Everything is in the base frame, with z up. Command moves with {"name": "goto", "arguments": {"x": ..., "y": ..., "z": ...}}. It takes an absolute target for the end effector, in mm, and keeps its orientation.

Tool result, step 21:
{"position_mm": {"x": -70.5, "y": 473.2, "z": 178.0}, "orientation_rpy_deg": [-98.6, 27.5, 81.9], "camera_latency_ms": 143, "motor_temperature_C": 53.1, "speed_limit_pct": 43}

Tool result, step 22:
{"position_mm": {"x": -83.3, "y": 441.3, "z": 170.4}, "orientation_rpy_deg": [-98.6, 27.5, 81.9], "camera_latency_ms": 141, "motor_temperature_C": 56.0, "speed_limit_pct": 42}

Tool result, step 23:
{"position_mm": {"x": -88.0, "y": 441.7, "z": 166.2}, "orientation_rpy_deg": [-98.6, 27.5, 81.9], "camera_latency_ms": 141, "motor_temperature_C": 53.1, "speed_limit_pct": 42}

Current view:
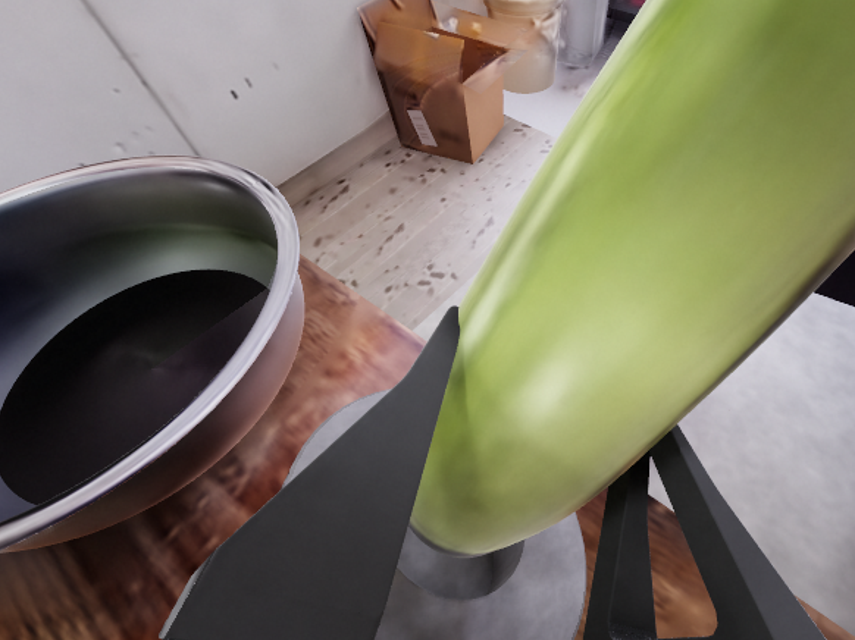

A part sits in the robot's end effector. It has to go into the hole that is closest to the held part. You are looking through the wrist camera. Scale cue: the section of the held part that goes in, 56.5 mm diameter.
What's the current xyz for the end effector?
{"x": -88.0, "y": 441.7, "z": 166.2}
